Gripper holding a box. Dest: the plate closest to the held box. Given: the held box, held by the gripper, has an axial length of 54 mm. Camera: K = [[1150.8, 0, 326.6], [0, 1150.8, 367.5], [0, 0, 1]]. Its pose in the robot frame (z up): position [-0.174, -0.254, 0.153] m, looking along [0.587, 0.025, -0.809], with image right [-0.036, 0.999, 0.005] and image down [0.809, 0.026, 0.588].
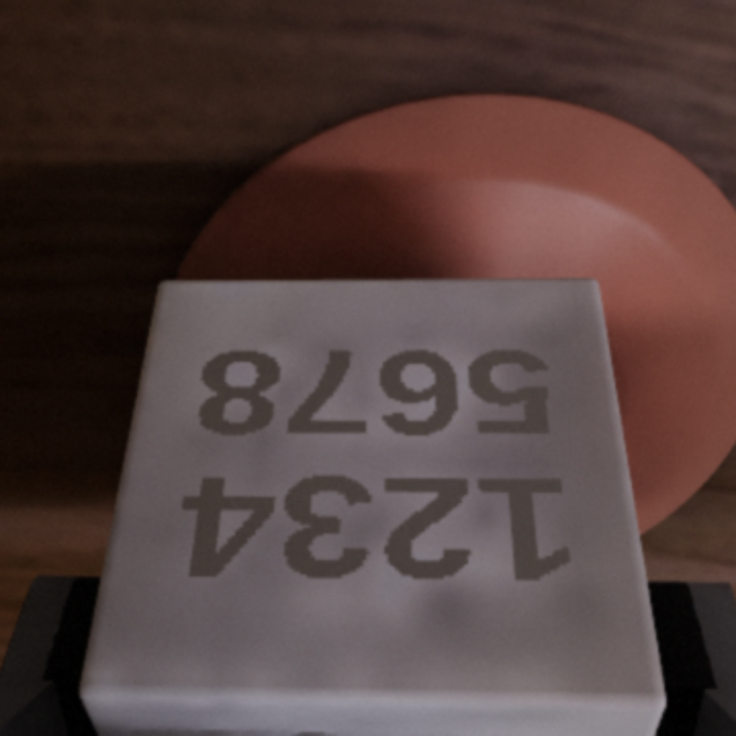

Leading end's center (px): x=379, y=414
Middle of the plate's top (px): x=468, y=417
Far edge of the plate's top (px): x=480, y=546
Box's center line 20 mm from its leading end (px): x=377, y=540
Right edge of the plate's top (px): x=651, y=396
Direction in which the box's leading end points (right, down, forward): [0.04, -0.75, 0.66]
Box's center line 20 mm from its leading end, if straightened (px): x=386, y=516
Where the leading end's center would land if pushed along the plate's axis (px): x=373, y=333

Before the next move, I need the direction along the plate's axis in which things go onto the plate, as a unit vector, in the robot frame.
[0.00, 0.00, -1.00]

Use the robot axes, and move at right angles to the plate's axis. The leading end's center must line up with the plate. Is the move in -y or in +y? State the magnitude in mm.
+y, 16 mm

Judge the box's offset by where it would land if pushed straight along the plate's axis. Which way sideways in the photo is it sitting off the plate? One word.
left

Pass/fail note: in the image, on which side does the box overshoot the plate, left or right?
Left

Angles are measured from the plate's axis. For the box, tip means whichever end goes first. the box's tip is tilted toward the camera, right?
yes

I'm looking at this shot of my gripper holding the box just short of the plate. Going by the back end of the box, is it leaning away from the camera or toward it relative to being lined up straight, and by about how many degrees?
Away from the camera, 12°

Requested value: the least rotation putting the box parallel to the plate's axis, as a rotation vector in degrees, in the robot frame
[-2, -13, 0]

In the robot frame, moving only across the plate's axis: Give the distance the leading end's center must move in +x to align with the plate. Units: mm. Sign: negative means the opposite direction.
16

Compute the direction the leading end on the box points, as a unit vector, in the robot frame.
[-0.22, 0.04, -0.97]

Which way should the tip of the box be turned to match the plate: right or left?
Left

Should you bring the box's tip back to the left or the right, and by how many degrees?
The left, 4°

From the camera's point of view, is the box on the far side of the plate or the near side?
The near side

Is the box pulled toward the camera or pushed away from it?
pulled
